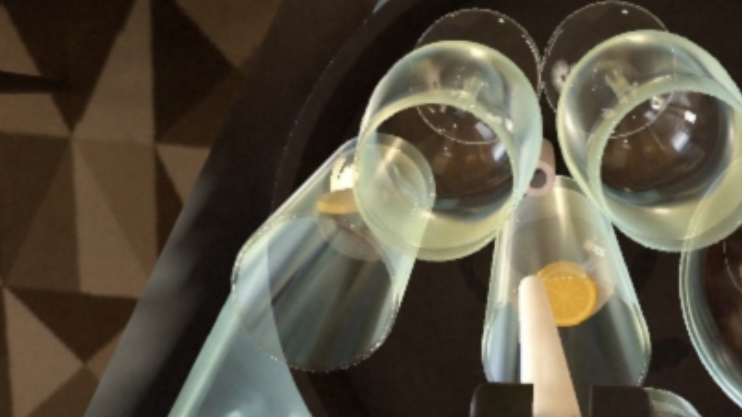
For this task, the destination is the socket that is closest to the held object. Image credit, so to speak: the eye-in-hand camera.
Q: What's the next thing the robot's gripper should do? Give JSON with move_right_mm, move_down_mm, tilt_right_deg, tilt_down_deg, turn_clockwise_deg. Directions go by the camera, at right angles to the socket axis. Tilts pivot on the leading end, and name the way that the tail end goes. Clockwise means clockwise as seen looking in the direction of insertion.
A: {"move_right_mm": 0.8, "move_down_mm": 0.5, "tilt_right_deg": -1, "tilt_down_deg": 13, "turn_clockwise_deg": 0}

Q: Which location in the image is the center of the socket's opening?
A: x=536, y=178

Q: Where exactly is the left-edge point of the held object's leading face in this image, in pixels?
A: x=519, y=288

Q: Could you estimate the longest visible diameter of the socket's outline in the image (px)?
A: 22 px

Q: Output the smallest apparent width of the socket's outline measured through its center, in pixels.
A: 21 px

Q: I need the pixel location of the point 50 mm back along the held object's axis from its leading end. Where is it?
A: x=535, y=309

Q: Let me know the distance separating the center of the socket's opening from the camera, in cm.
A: 44.3 cm

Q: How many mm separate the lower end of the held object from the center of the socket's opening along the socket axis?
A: Unclear from nearly end-on: probably 129 to 174 mm. A side view would settle it.

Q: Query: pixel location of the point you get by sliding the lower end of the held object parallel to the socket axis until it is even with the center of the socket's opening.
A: x=534, y=177

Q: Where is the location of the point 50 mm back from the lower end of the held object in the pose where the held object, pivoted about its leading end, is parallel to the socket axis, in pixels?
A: x=530, y=353
